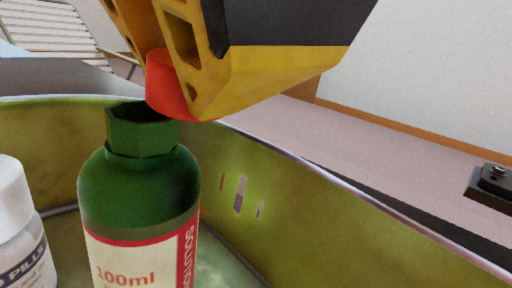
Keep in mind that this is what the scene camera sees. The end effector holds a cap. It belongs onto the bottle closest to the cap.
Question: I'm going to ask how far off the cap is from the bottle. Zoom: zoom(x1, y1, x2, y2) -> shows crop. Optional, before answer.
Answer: zoom(60, 0, 280, 220)
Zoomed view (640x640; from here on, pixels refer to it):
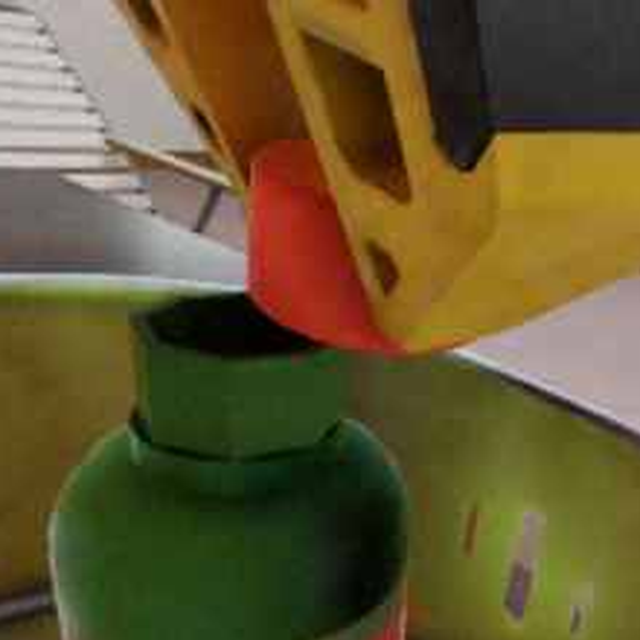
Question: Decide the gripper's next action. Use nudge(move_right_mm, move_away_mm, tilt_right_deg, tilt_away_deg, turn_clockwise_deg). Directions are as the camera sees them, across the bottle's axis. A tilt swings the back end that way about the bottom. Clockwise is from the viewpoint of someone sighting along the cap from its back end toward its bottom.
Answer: nudge(-14.0, -2.1, -4, 6, 0)
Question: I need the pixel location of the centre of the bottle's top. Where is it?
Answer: [242, 322]
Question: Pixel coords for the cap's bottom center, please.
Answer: [374, 300]
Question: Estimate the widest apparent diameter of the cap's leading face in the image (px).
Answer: 245 px
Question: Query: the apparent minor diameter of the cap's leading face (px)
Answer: 96 px
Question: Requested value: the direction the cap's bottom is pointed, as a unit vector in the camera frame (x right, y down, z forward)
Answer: [-0.25, 0.83, 0.49]
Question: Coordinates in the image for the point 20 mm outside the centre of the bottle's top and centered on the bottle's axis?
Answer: [235, 129]
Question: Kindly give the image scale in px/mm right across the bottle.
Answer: 10.0
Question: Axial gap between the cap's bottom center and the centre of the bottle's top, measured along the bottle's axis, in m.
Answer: 0.003 m
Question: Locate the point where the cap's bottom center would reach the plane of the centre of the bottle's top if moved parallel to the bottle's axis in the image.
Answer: [373, 321]
